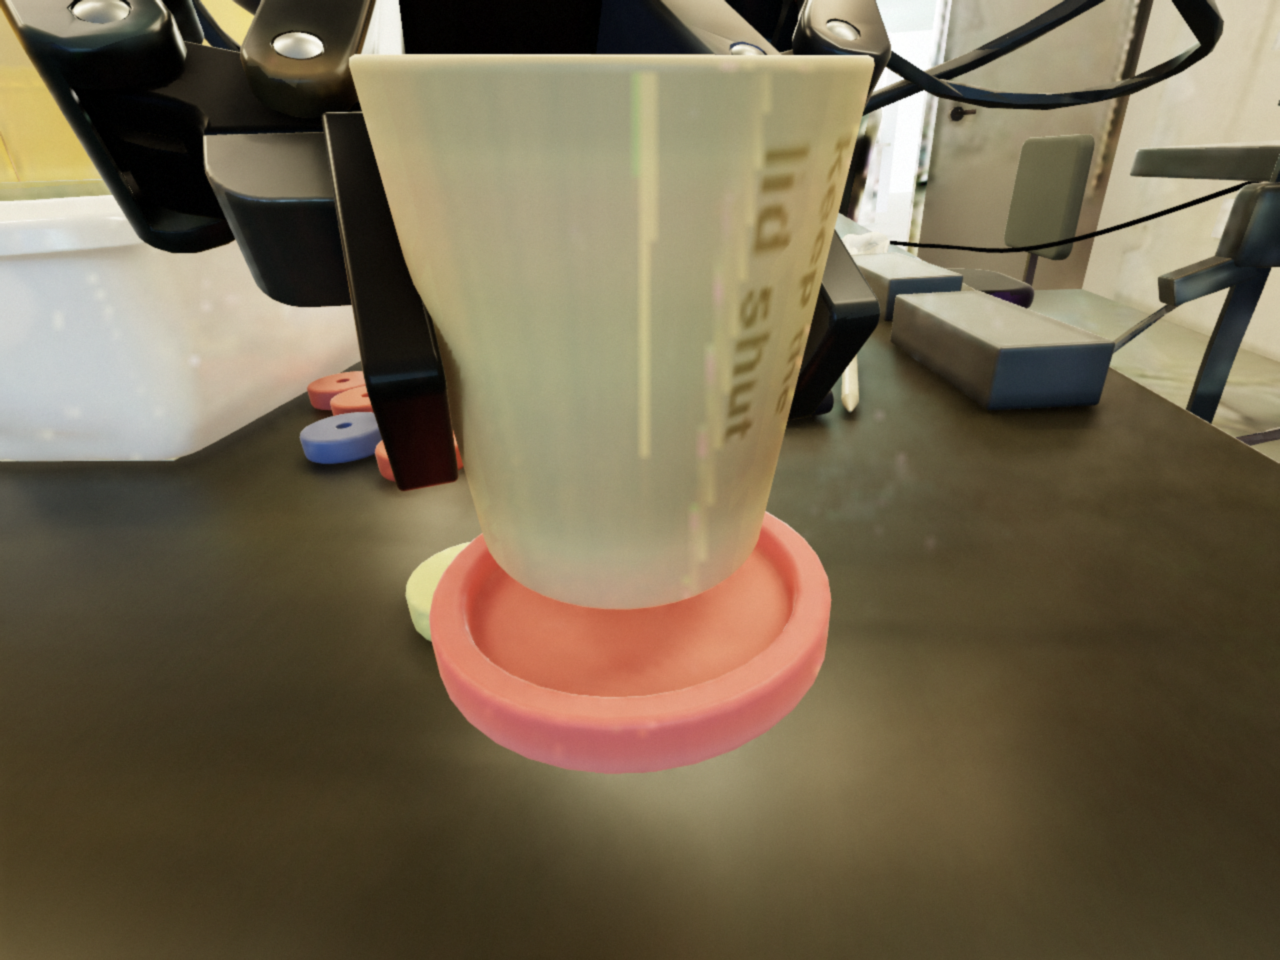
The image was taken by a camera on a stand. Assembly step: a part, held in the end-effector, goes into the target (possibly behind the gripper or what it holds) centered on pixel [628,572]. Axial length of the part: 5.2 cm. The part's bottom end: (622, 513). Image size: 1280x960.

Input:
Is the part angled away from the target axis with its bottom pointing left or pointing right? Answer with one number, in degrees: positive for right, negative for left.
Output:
-3
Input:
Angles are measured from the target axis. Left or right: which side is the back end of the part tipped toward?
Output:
Right
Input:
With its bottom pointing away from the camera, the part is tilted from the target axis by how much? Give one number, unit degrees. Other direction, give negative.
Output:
+7
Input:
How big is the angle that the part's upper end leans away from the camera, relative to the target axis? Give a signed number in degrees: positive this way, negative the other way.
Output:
-7
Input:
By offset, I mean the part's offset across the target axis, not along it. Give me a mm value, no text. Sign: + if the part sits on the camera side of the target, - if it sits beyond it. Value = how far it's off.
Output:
-3
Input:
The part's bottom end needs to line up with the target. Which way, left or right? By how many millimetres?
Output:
0 mm
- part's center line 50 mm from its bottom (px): (615, 84)
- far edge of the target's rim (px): (623, 495)
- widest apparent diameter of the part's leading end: 277 px
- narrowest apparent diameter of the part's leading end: 168 px
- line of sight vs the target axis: 56°
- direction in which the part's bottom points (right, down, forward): [0.00, 0.83, 0.55]
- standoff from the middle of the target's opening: 8 mm
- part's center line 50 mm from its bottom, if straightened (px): (591, 87)
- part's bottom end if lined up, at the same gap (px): (625, 522)
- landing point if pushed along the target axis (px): (626, 562)
